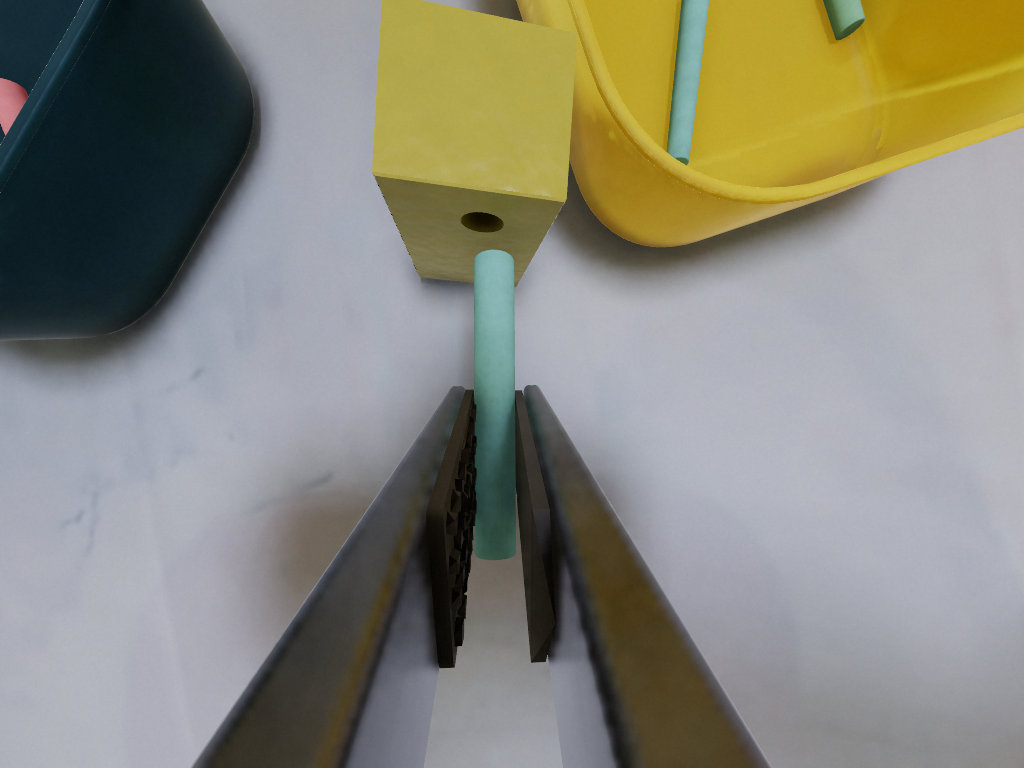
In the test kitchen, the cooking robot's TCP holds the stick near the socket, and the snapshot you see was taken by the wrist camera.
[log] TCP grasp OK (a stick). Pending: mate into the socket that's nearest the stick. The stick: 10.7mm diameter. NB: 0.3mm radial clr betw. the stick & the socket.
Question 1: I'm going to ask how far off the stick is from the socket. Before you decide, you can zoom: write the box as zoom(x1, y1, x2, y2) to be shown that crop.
zoom(380, 180, 600, 400)
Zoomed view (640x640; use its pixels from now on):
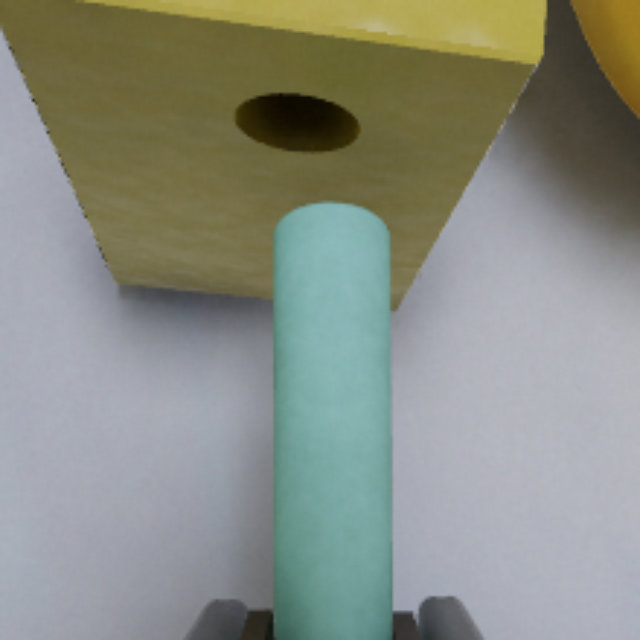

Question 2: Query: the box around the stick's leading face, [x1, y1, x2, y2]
[273, 199, 390, 266]

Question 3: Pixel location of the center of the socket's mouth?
(297, 124)

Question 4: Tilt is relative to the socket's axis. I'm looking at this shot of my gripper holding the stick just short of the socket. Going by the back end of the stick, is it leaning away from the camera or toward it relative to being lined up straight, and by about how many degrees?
Toward the camera, 13°

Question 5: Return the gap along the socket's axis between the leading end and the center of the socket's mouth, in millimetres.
9.0 mm

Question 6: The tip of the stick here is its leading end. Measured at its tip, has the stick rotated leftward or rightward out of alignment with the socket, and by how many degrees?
Leftward, 3°

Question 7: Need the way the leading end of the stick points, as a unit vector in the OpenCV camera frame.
[-0.02, -0.98, 0.21]

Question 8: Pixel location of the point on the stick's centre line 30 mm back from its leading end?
(333, 548)

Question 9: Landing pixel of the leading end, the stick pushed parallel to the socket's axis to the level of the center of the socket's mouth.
(337, 137)

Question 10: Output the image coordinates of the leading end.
(331, 234)

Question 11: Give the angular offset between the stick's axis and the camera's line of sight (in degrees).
58 degrees

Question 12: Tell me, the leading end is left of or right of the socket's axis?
Right

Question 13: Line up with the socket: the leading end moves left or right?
Left
